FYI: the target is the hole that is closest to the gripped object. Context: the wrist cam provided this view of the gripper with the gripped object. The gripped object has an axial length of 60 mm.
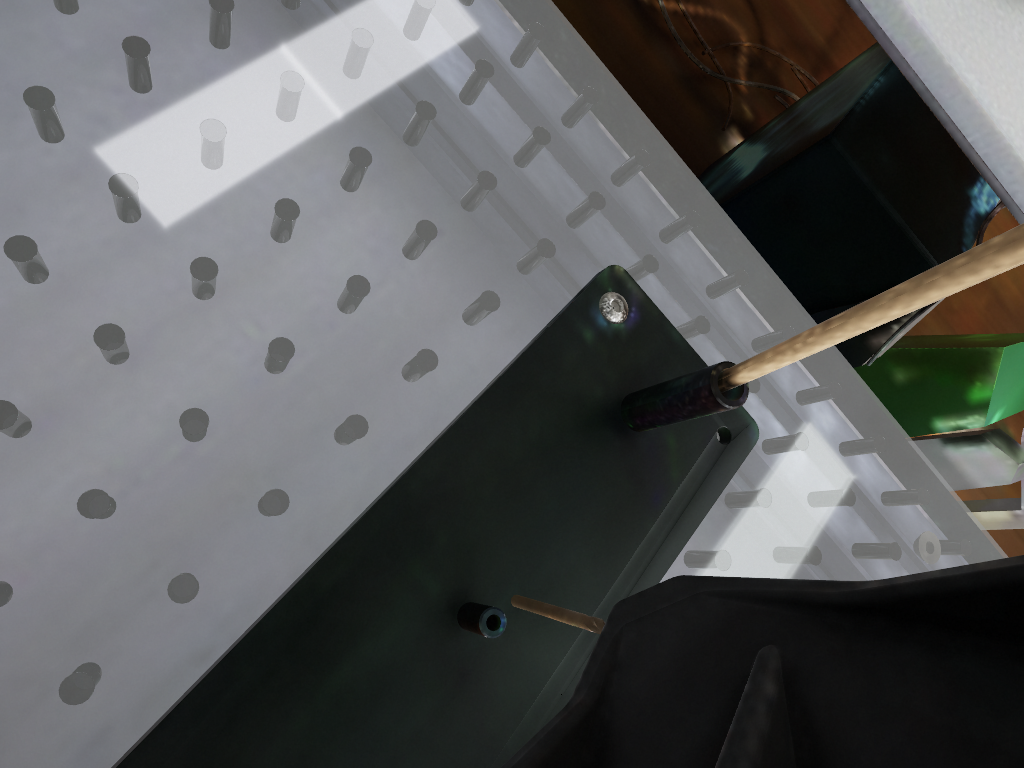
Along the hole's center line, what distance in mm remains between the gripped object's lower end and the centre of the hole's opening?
15.7 mm
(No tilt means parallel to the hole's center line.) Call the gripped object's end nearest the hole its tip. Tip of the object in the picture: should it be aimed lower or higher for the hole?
lower
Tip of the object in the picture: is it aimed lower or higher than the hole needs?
higher
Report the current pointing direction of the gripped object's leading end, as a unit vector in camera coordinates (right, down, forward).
[-0.40, 0.15, 0.90]
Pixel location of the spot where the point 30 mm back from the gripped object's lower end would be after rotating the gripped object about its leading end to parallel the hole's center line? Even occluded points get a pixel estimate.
(592, 614)
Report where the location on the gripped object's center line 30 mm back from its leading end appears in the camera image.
(592, 624)
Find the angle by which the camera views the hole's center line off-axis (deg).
23 degrees
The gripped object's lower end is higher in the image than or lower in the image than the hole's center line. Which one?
higher
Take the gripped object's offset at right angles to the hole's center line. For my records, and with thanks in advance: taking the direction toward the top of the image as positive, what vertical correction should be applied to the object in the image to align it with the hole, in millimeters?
-5.2 mm
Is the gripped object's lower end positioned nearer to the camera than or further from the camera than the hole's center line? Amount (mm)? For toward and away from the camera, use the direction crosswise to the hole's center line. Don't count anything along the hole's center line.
nearer, 3.0 mm
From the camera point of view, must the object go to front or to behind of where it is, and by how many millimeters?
To behind, 3.0 mm
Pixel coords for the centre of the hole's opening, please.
(493, 622)
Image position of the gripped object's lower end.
(515, 600)
